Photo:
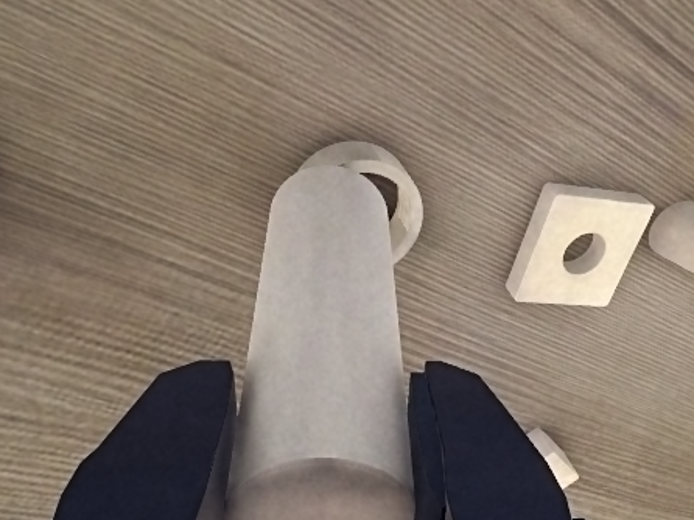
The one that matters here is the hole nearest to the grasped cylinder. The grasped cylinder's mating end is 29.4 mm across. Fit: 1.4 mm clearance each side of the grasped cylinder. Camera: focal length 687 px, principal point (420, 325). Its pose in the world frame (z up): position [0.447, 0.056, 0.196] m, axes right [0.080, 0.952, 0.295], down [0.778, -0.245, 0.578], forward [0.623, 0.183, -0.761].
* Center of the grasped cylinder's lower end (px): (329, 216)
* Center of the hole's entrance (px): (360, 222)
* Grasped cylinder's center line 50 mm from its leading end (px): (325, 347)
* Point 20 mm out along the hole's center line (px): (376, 254)
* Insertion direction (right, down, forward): [-0.30, -0.58, 0.76]
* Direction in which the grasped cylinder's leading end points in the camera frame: [-0.08, -0.64, 0.76]
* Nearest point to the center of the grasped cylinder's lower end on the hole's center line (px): (387, 276)
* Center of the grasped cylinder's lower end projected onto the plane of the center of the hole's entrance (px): (307, 165)
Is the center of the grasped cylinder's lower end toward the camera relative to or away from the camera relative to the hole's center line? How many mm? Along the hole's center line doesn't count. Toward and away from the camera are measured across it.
Toward, 25 mm
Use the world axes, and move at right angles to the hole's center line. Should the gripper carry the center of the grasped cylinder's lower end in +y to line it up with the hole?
Yes
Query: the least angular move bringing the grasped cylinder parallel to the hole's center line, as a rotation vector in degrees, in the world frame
[-12, -2, 0]
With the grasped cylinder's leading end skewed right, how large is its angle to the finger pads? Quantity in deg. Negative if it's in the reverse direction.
0
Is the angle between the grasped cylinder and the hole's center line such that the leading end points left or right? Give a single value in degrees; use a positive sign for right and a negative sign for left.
+13
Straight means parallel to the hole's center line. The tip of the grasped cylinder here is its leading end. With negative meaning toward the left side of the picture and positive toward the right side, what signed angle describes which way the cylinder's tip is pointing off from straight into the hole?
+13°
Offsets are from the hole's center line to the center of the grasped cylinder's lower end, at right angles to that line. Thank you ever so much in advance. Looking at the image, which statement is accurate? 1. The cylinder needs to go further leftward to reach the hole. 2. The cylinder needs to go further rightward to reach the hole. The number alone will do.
2
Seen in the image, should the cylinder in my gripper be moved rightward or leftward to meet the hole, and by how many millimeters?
Rightward, 7 mm
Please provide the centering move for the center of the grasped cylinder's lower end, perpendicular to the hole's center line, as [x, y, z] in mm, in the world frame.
[22.2, 12.8, 0.0]
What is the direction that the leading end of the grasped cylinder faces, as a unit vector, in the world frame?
[-0.03, 0.22, -0.98]
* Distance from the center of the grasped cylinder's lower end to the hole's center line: 26 mm
